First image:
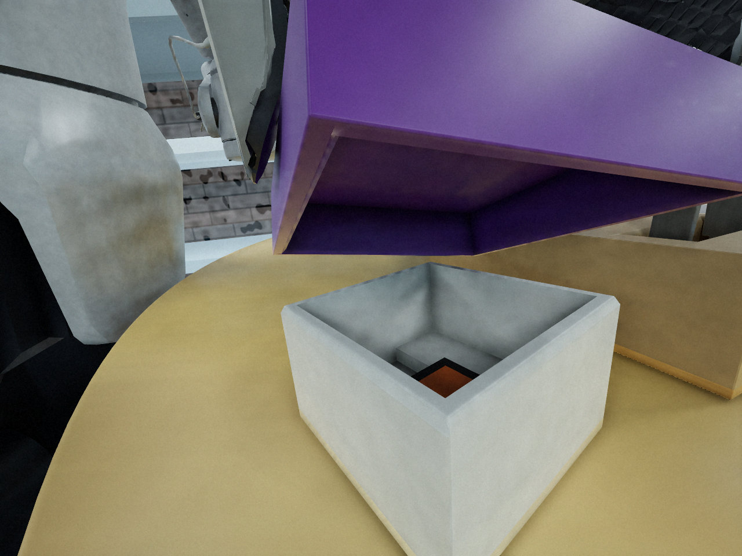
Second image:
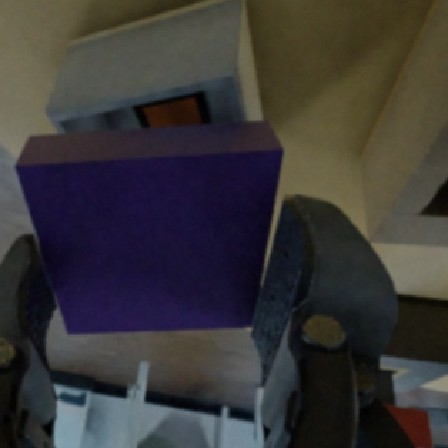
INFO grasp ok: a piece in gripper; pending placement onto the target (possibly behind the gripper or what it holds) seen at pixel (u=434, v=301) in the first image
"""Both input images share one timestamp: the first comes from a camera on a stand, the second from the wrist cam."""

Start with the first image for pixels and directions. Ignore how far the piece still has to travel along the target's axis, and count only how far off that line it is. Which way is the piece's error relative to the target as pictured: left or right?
Right
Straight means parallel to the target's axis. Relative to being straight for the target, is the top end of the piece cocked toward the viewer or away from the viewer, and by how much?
Away from the viewer, 20.7°
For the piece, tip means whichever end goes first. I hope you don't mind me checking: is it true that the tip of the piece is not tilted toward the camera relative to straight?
No
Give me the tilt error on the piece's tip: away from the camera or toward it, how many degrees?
Toward the camera, 20.7°
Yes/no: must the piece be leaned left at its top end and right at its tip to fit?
no
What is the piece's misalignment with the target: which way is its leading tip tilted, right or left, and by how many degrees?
Right, 1.8 degrees
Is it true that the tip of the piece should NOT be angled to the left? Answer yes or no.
no
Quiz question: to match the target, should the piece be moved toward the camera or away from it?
Away from it
